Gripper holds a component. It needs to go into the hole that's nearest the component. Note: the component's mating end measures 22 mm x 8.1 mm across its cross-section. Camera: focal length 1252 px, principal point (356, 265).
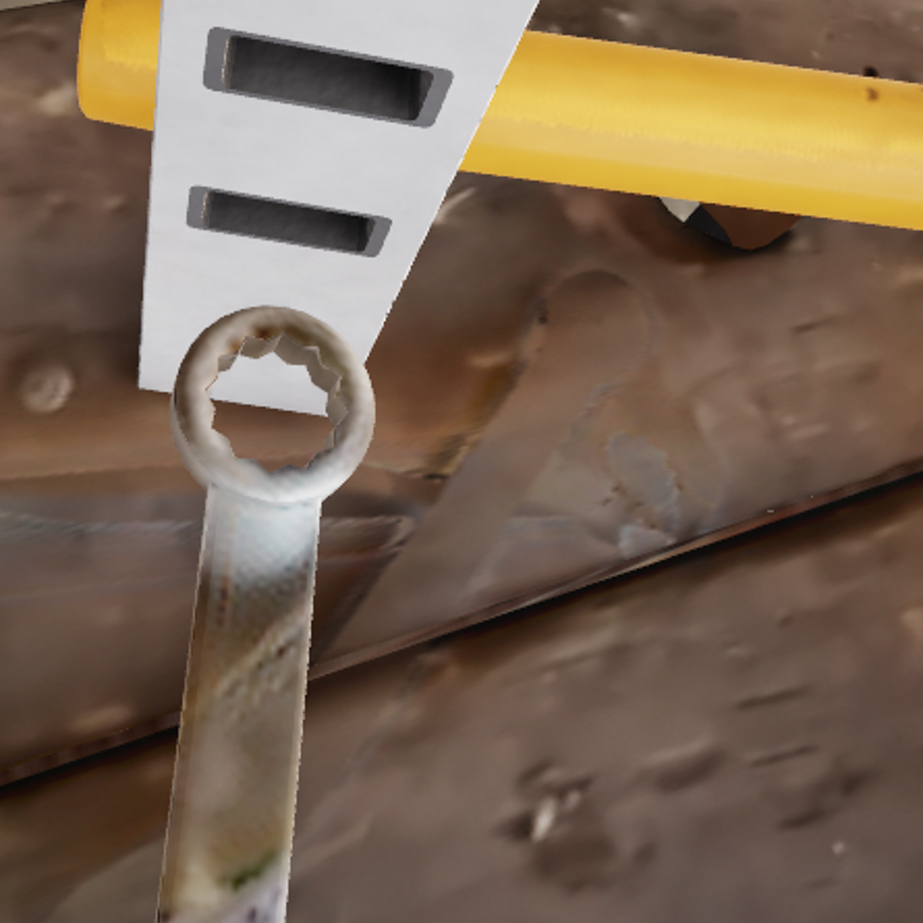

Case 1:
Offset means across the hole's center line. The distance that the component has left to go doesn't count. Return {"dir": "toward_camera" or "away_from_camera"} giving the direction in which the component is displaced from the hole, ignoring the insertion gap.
{"dir": "away_from_camera"}
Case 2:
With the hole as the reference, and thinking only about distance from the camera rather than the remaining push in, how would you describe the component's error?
Further from the camera than the target
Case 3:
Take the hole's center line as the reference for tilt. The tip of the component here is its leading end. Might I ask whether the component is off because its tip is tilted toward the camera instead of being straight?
Yes
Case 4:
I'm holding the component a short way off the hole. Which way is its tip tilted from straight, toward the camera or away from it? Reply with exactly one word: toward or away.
toward
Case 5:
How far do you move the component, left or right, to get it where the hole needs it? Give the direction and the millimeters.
1.7 mm right
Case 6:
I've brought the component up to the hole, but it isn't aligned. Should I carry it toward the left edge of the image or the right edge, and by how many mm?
The right edge, 1.7 mm
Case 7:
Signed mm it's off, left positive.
1.7 mm
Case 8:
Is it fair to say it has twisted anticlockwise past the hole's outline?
No
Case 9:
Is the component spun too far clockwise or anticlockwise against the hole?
clockwise
